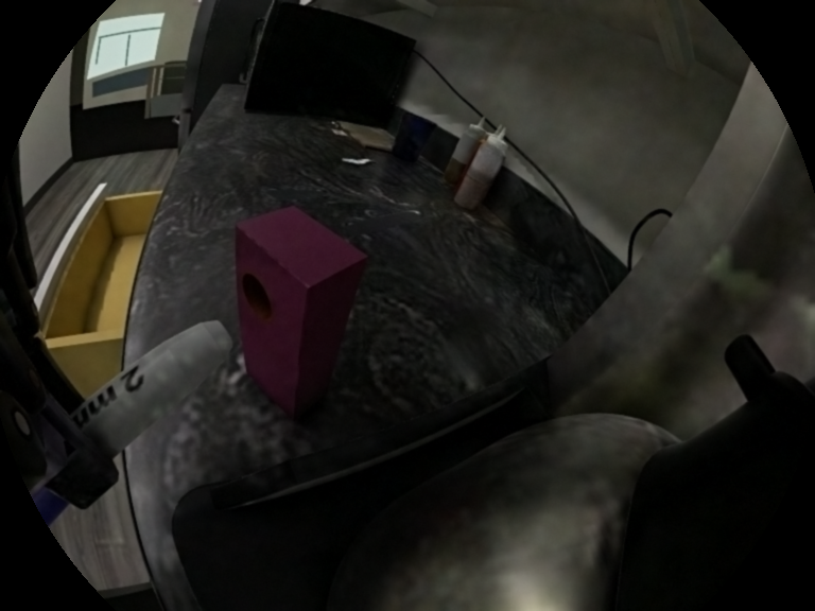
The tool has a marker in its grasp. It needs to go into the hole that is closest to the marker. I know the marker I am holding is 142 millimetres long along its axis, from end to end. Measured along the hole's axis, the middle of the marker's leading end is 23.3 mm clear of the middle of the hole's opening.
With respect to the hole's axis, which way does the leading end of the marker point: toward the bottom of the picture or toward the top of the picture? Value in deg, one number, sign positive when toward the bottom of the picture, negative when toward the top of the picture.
-4
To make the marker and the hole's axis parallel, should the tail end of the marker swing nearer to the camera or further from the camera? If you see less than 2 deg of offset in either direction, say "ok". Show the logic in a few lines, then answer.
If it were straight, the marker would be seen about 74° from end-on
It's seen about 78° from end-on
Its tail end leans 78 - 74 = 4° further from the camera, so its leading end points nearer to the camera
Final answer: nearer
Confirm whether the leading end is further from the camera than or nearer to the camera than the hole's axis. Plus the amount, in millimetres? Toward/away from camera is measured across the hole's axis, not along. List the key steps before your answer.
Leading end at (225, 332), hole at (256, 296)
Gap along the axis ≈ 23.3 mm
Pushed straight in, it lands at (274, 303)
Its miss has a component of 13.2 px nearer to the camera
Scale that way ≈ 1.04 px/mm
Offset = 13.2 / 1.04 = 12.7 mm
Final answer: 12.7 mm nearer
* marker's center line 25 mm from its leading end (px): (169, 373)
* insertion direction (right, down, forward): [0.50, -0.43, 0.75]
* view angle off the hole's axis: 66 deg
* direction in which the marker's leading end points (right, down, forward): [0.52, -0.50, 0.70]
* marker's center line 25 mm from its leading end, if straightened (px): (167, 369)
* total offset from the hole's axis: 14.1 mm
